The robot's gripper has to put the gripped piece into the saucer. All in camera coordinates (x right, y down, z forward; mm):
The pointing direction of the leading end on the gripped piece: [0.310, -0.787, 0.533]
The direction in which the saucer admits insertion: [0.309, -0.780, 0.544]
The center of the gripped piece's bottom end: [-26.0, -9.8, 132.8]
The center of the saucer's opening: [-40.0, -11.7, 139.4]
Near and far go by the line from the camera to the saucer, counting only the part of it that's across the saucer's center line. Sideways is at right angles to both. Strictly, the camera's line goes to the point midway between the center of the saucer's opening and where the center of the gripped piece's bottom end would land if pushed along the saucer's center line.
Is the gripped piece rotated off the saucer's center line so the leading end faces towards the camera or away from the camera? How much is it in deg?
1° towards
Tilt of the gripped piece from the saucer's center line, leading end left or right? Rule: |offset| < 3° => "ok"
ok
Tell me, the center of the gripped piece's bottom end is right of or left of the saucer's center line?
Right
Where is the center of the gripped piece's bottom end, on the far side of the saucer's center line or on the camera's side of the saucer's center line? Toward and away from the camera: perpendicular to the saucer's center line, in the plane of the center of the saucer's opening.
Camera's side
